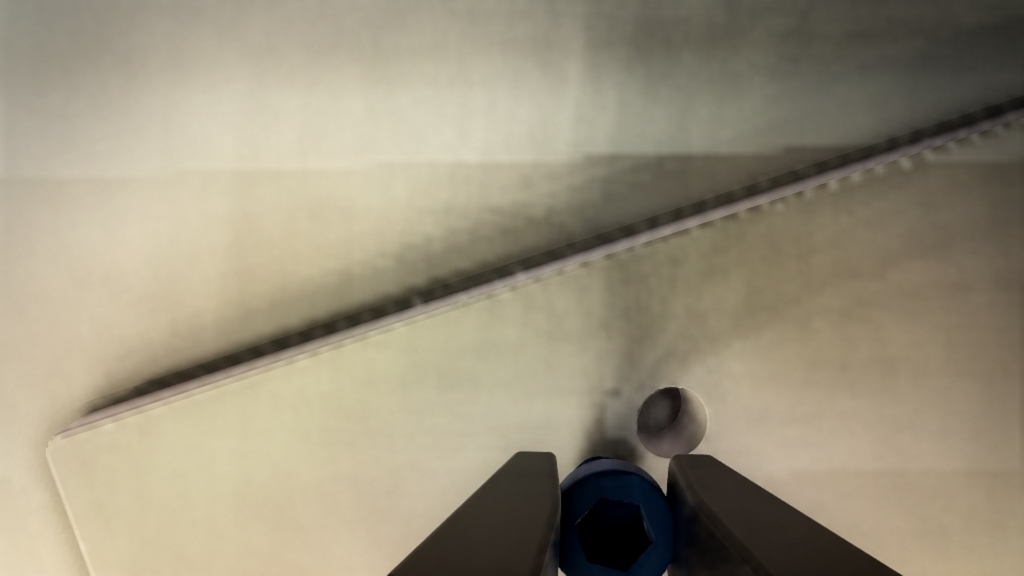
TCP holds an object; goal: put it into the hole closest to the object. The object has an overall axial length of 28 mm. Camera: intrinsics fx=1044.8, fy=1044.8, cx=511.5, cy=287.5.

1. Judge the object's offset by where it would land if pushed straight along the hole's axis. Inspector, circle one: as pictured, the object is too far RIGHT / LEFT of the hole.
Left
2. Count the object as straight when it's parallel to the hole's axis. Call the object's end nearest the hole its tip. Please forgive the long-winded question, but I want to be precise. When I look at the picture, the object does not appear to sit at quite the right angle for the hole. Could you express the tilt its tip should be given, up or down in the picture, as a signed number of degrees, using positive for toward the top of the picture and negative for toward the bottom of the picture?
+6°
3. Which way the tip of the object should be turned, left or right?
It should be turned to the left.
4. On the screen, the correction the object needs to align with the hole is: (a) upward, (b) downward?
(a) upward
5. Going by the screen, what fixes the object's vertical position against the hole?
Bring it higher
